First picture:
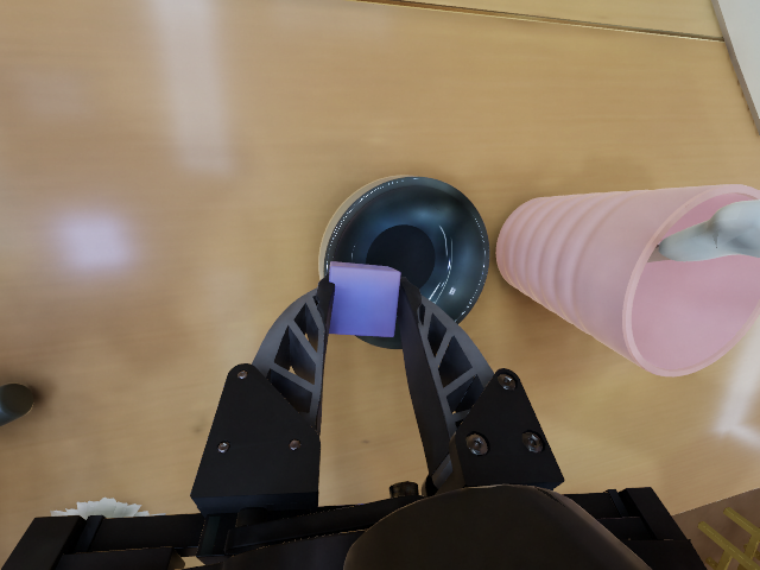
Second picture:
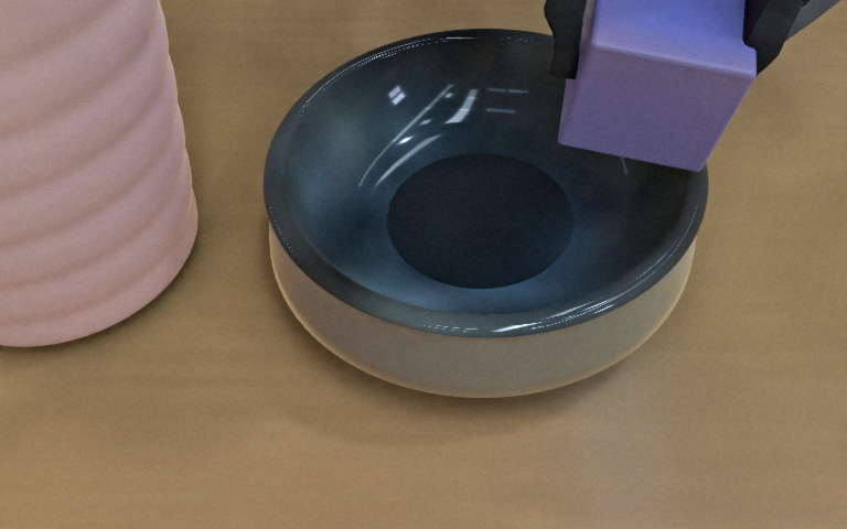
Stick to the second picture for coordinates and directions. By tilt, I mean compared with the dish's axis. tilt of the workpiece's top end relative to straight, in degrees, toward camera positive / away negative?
+8°
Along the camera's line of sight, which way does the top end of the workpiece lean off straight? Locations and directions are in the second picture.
Toward the camera
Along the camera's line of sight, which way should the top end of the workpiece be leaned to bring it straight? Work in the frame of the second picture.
Away from the camera
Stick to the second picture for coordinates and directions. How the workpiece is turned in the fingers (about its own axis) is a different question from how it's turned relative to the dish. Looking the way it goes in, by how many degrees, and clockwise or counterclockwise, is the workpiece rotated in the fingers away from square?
It's rotated 2° clockwise away from square.
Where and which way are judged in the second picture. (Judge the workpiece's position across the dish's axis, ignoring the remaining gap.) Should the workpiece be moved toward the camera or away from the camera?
toward the camera
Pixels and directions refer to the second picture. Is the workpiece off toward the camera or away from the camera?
away from the camera
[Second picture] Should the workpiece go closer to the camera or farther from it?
Closer
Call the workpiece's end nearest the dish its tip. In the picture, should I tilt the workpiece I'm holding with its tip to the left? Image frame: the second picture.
No
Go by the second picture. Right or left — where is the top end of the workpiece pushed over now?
It is pushed over to the right.
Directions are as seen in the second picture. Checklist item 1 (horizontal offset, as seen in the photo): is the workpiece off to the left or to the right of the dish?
Right
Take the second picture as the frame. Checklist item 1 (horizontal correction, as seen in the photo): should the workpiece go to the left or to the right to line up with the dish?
Left
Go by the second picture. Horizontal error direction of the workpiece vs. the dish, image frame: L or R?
R
